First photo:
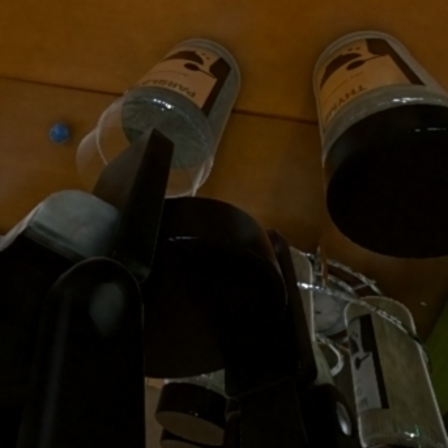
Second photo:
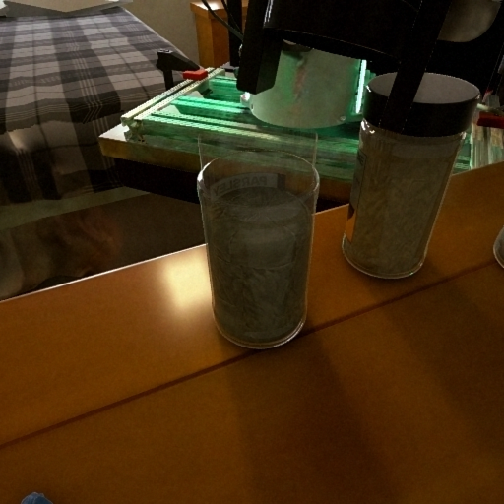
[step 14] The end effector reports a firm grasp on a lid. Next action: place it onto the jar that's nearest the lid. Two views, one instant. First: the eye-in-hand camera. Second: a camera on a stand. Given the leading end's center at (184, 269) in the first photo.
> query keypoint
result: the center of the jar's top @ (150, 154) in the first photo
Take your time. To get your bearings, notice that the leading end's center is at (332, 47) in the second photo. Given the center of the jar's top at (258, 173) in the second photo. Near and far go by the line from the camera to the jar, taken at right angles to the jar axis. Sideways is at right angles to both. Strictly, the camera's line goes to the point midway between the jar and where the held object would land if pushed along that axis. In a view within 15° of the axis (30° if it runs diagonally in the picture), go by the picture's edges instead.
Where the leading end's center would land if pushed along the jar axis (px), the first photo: (217, 171)
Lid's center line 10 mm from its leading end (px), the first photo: (185, 307)
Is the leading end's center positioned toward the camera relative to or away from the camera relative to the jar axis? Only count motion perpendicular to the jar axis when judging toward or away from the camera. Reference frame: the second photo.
Away
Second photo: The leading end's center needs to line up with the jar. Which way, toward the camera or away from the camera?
Toward
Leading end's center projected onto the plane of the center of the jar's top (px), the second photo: (321, 162)
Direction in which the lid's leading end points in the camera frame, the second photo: [-0.22, 0.89, 0.40]
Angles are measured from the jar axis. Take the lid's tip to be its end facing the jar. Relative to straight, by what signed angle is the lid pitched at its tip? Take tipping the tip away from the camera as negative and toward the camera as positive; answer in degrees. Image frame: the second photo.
+16.1°
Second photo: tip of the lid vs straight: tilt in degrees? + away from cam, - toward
-16.1°
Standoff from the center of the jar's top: 38.7 mm
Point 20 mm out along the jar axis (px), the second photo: (257, 118)
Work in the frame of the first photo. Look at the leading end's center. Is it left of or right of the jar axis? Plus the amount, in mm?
23.8 mm right
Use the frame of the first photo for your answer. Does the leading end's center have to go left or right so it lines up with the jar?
Left
